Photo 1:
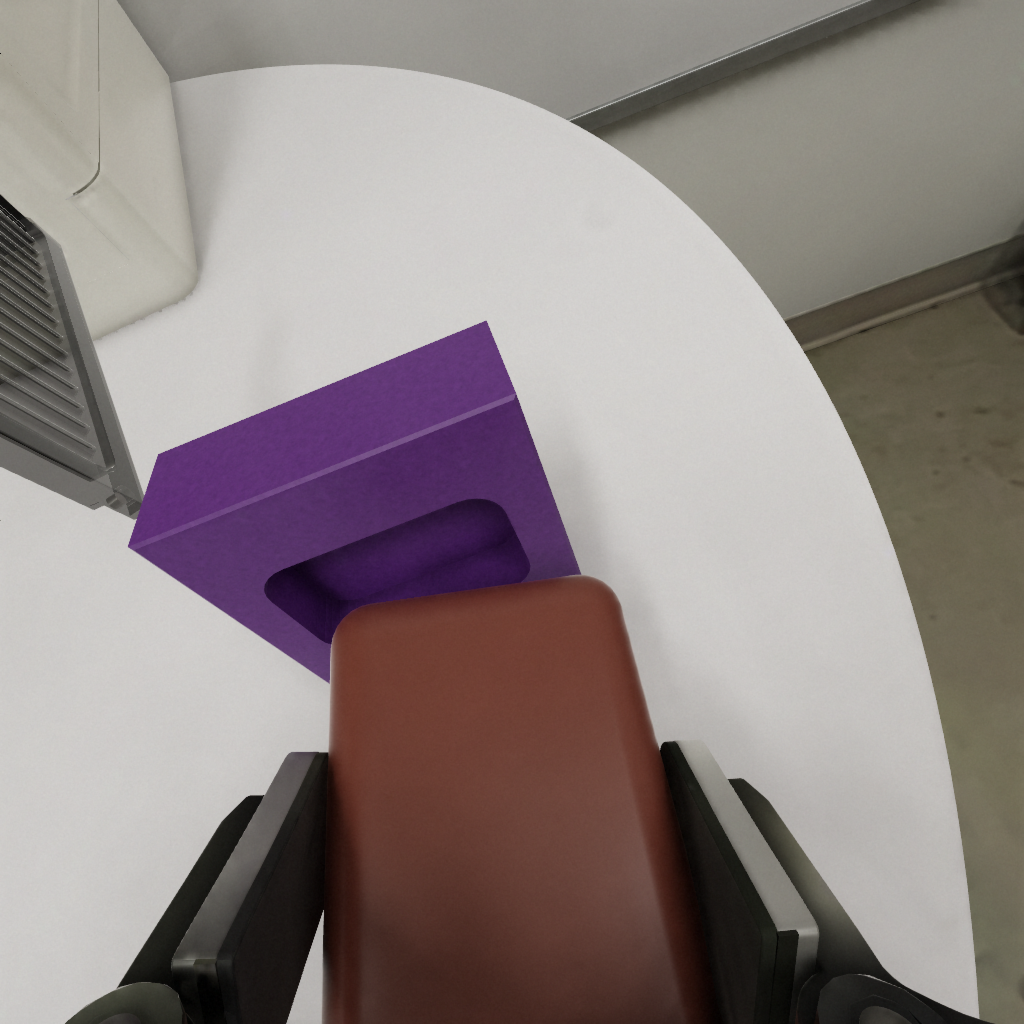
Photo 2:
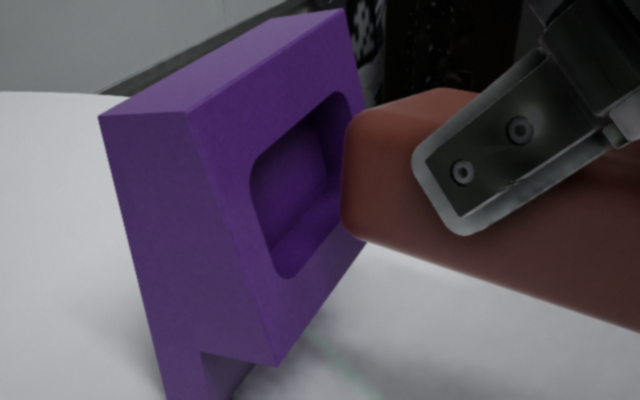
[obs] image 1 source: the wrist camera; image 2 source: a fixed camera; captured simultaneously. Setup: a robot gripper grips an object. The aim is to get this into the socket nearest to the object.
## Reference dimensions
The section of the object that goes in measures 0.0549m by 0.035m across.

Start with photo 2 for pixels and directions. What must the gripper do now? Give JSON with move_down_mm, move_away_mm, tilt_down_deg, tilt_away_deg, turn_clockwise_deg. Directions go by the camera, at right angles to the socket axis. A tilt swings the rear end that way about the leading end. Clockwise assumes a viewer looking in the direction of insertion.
{"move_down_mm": 7.7, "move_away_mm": -13.3, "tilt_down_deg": -13, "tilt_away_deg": 2, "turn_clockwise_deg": -14}

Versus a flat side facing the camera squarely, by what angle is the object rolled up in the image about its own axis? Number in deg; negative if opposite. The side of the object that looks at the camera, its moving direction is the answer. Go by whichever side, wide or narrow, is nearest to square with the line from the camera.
-19
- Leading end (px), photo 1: (478, 608)
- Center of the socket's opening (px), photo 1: (405, 580)
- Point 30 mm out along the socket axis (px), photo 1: (420, 703)
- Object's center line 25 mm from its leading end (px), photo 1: (493, 734)
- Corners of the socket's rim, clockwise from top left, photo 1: (247, 583), (494, 488), (537, 578), (337, 652)
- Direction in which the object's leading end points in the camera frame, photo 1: [-0.15, -0.85, 0.50]
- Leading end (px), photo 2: (382, 153)
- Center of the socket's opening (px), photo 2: (315, 179)
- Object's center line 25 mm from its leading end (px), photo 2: (464, 173)
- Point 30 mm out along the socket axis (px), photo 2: (415, 182)
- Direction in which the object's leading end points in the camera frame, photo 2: [-0.82, -0.26, 0.52]
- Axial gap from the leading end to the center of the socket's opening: 1.45 cm
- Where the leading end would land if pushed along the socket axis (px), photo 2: (338, 153)
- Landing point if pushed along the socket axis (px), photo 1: (466, 556)
